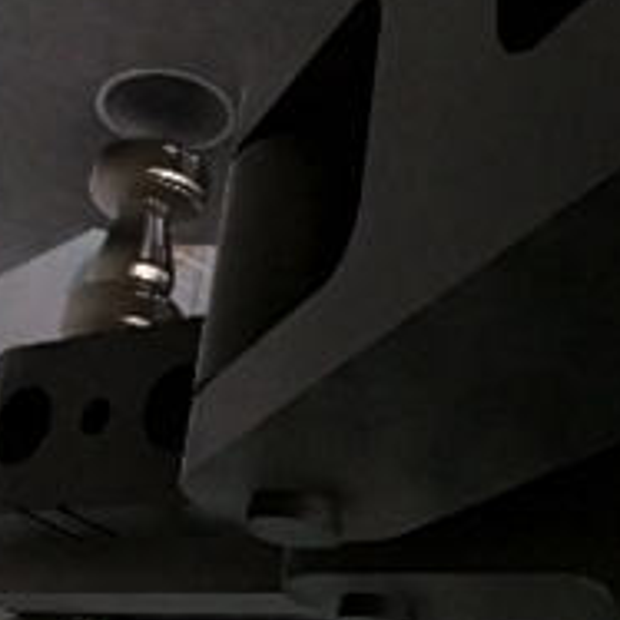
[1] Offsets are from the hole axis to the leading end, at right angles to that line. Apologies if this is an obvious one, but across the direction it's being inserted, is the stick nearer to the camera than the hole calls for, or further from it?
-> further

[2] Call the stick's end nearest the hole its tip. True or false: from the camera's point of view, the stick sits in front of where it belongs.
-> False

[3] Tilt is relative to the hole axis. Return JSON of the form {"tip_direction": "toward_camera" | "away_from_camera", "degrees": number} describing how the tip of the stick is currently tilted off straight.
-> {"tip_direction": "toward_camera", "degrees": 4}

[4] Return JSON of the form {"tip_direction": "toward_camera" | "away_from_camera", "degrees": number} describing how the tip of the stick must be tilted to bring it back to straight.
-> {"tip_direction": "away_from_camera", "degrees": 4}
